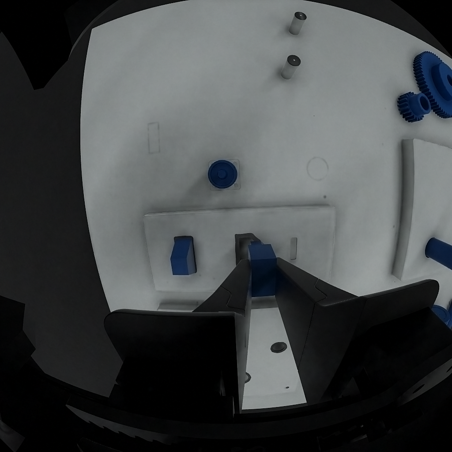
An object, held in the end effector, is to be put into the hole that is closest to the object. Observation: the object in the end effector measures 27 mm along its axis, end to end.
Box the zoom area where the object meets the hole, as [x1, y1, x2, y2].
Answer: [200, 220, 300, 320]
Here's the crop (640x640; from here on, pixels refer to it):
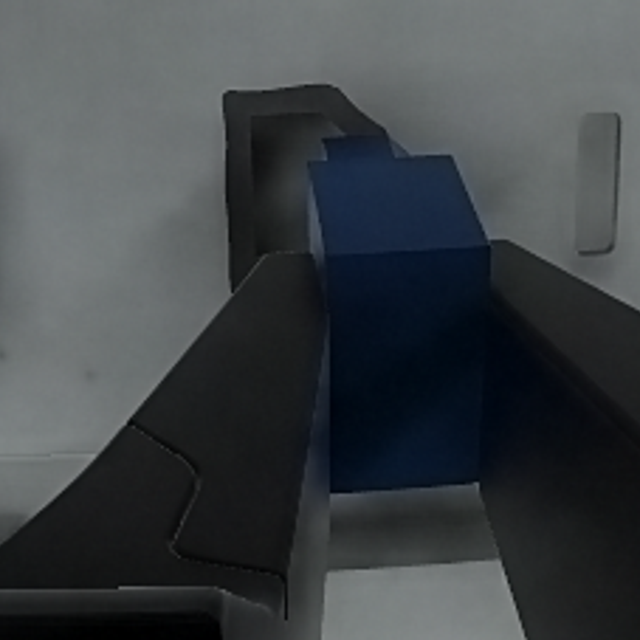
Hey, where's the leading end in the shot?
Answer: [366, 219]
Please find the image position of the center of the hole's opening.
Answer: [307, 209]
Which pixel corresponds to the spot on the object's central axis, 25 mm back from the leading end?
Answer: [403, 364]
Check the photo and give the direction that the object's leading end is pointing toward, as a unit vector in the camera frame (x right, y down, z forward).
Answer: [0.02, -0.32, 0.95]
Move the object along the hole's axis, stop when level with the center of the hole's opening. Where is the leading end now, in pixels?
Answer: [365, 215]
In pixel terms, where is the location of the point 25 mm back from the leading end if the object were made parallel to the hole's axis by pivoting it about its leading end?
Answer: [399, 338]
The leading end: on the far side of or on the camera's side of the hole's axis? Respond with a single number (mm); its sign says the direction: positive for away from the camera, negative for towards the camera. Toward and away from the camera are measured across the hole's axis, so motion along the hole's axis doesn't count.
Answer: 2
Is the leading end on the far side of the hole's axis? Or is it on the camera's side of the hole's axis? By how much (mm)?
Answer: far side, 2 mm
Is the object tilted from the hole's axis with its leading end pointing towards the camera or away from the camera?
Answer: towards
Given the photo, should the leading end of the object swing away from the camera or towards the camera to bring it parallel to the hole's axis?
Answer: away
